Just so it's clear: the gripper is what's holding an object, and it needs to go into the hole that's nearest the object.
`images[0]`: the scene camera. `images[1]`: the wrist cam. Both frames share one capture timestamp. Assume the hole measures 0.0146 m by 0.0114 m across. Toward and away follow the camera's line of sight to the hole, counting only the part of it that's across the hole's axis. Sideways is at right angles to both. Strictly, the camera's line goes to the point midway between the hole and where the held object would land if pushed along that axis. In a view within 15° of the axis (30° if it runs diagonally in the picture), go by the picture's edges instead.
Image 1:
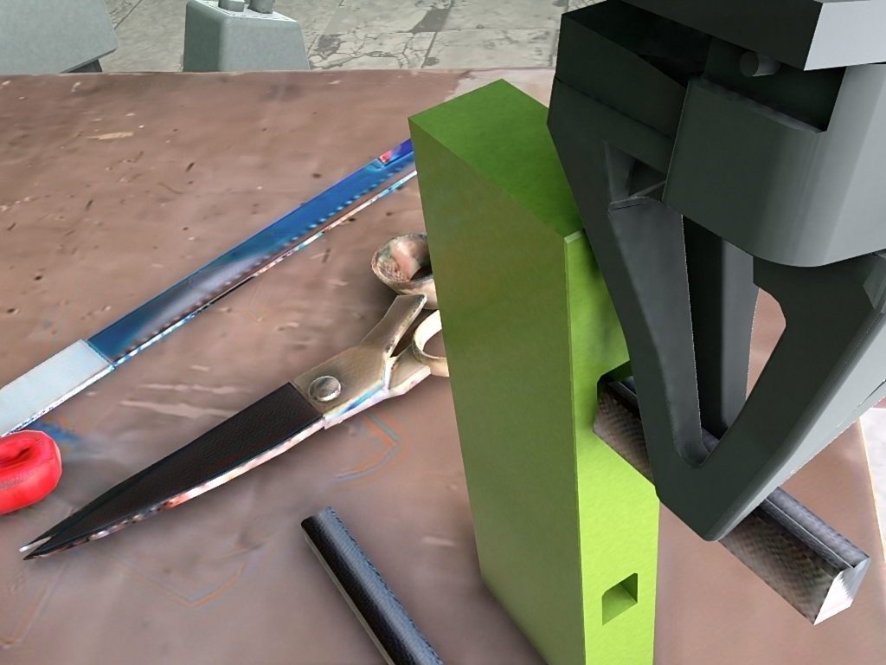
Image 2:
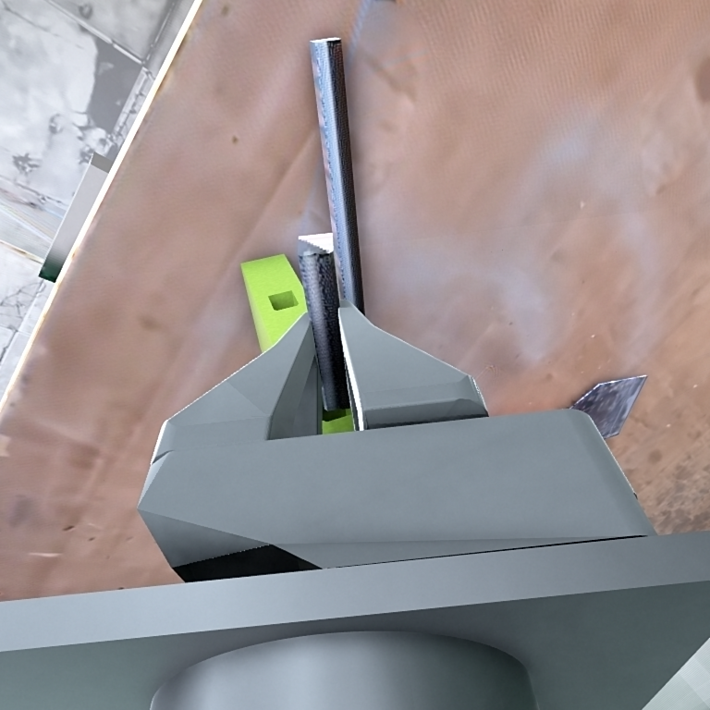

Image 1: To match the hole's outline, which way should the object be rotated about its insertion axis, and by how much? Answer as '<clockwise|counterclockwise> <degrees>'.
counterclockwise 16

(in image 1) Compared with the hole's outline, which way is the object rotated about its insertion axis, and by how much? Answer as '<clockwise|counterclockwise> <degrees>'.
clockwise 16

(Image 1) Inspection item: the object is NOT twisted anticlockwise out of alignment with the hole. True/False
True

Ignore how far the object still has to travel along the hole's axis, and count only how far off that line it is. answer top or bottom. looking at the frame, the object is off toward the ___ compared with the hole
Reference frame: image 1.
bottom
